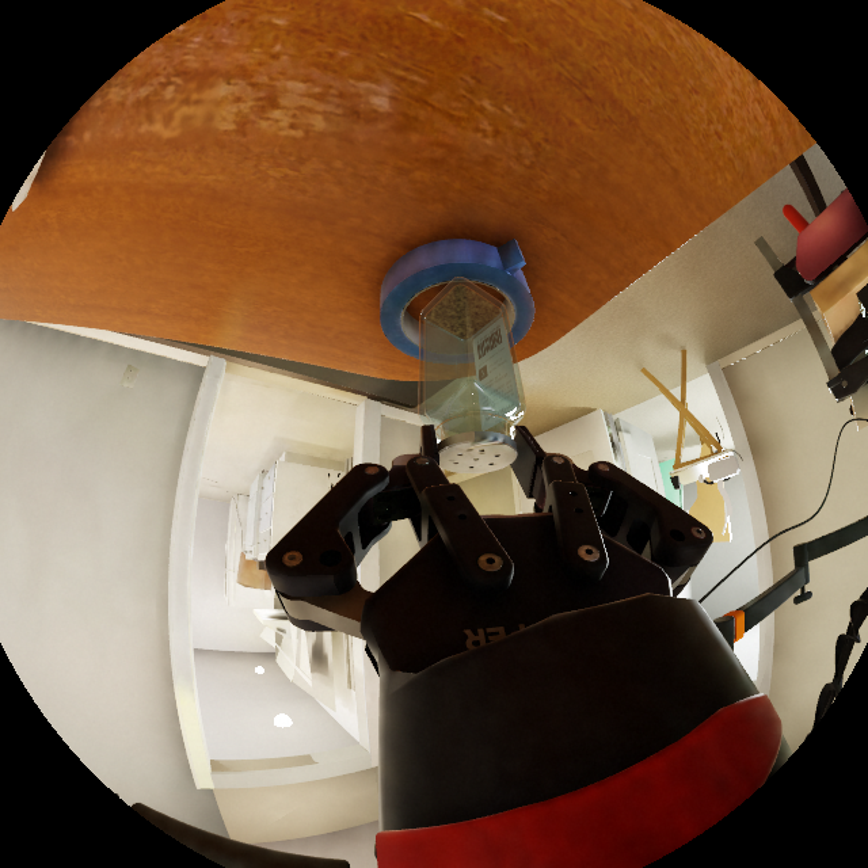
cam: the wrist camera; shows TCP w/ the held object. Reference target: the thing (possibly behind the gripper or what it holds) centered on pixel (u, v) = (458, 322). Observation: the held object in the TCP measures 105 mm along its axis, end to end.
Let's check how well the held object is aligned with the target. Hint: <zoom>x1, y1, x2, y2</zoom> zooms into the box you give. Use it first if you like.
<zoom>330, 170, 660, 500</zoom>
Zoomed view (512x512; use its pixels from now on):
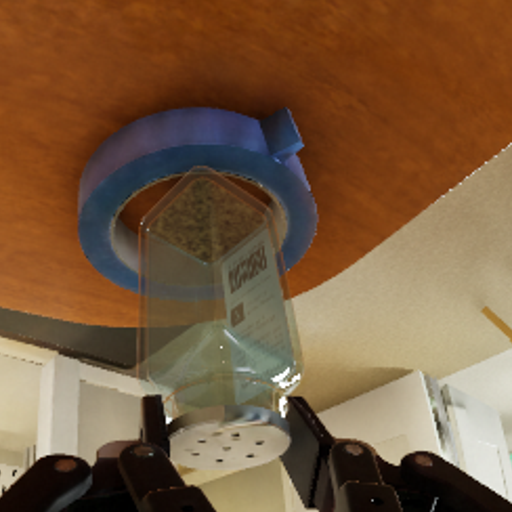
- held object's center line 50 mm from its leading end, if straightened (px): x=217, y=312
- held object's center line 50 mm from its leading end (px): x=214, y=305
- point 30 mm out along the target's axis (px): x=205, y=289
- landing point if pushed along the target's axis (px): x=204, y=208
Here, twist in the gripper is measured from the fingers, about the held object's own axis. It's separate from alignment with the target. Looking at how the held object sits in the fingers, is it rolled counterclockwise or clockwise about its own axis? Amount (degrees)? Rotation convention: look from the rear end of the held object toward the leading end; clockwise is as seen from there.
clockwise, 33 degrees
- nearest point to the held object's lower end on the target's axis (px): x=200, y=241
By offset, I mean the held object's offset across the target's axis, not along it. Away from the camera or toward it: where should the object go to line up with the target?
Away from it
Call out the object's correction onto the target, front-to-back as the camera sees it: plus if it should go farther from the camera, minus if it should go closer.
+17.2 mm
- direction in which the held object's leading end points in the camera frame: [-0.01, -0.89, 0.46]
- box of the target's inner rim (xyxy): [113, 173, 283, 285]
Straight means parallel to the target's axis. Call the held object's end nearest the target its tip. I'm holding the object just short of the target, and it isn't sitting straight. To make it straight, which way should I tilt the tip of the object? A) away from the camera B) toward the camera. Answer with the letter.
B
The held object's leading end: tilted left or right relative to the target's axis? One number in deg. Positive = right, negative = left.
1
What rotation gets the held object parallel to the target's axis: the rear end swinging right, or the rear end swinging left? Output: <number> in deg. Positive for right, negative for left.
1
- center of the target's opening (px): x=199, y=236
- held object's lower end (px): x=205, y=214
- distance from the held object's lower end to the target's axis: 0.0176 m
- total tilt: 5 degrees
